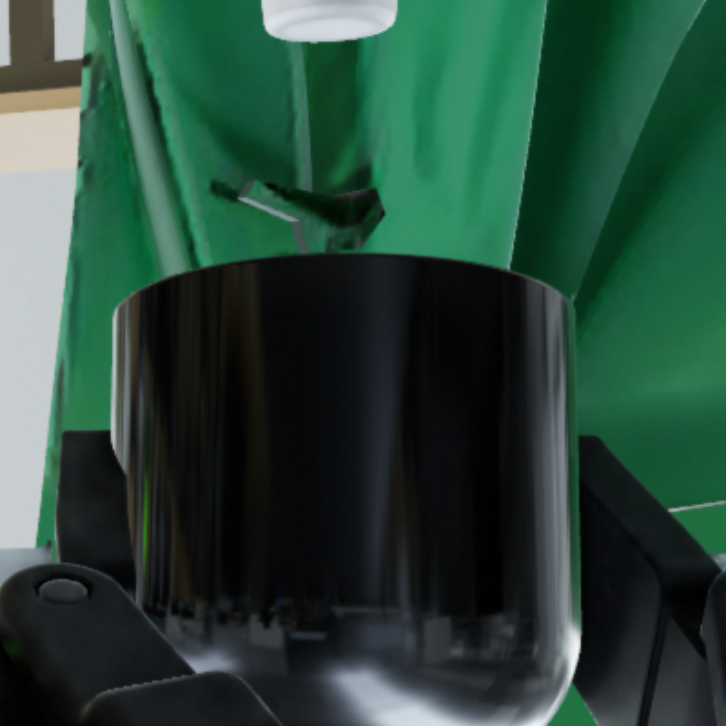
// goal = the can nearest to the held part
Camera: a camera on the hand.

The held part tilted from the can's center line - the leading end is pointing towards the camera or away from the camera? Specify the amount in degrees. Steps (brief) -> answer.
If it were straight, the held part would be seen about 89° from end-on
It's seen about 74° from end-on
Its tail end leans 89 - 74 = 15° towards the camera, so its leading end points away from the camera
So: Away, 15 deg

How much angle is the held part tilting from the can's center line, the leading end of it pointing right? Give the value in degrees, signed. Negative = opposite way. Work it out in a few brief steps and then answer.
Leading end at (336, 323)
30 mm back along its center line: (336, 575)
If it were straight, that would be at (339, 573)
The difference has a component of 3.3 px left
At about 8.69 px/mm, that's 3.3 / 8.69 = 0.4 mm
Its tail end leans asin(0.4 / 30) = 1° that way, so its leading end points right
So: 1

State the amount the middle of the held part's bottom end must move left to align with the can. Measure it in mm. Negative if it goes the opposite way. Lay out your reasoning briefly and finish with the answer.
Leading end at (336, 323), can at (329, 29)
Gap along the axis ≈ 35.5 mm
Pushed straight on, it lands at (332, 24)
Its miss has a component of 3.4 px right
Scale that way ≈ 8.54 px/mm
Offset = 3.4 / 8.54 = 0.4 mm
So: 0.4

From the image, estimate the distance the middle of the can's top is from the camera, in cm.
17.5 cm

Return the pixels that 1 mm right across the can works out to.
8.5

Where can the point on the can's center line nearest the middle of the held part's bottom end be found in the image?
(333, 323)

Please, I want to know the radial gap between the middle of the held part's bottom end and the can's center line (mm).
2.9 mm
